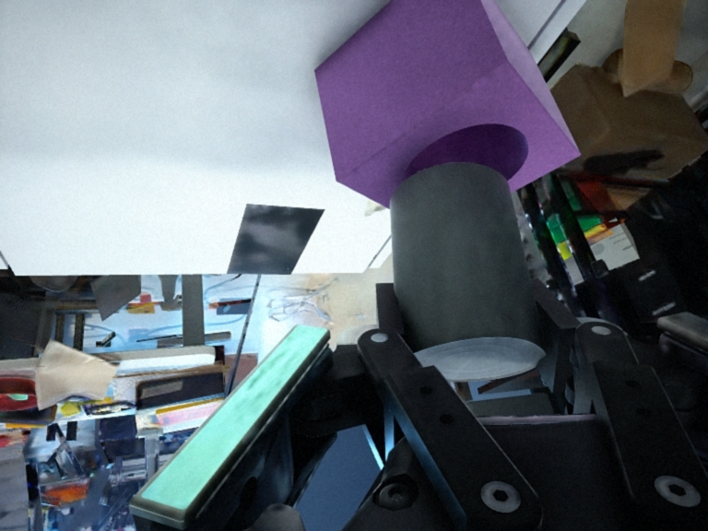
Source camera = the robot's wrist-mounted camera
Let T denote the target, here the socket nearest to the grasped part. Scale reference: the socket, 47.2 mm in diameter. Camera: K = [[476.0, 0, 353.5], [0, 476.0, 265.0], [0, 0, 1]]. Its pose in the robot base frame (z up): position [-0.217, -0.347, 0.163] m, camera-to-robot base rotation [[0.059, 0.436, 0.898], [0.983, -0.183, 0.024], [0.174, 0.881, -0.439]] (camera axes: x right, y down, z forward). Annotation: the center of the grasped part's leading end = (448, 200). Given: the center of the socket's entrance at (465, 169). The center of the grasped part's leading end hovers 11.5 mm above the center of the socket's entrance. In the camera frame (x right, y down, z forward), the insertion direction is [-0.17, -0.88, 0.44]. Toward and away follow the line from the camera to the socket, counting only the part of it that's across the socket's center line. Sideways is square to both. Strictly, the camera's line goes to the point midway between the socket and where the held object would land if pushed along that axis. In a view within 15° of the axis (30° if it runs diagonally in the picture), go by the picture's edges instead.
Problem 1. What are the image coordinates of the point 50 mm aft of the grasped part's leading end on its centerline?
(466, 326)
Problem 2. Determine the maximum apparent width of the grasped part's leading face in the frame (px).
121 px
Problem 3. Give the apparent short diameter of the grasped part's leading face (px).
71 px
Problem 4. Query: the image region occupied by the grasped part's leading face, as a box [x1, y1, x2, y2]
[389, 160, 509, 233]
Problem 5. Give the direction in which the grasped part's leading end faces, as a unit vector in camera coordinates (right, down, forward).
[-0.02, -0.87, 0.50]
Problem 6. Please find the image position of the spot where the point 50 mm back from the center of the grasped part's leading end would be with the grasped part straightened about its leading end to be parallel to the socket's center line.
(488, 327)
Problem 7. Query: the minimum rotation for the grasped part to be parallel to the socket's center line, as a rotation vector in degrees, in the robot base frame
[-9, 4, 0]
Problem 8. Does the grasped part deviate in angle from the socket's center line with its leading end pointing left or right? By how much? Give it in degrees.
right, 7°
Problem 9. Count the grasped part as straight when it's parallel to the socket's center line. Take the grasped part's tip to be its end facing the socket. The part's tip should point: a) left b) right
a
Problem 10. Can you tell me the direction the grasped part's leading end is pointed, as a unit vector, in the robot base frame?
[0.07, 0.15, -0.99]
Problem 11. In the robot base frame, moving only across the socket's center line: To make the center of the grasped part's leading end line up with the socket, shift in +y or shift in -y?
+y
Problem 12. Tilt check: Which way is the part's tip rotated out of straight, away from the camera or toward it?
The tip is rotated 6° away from the camera.
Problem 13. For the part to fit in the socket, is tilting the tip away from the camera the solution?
No
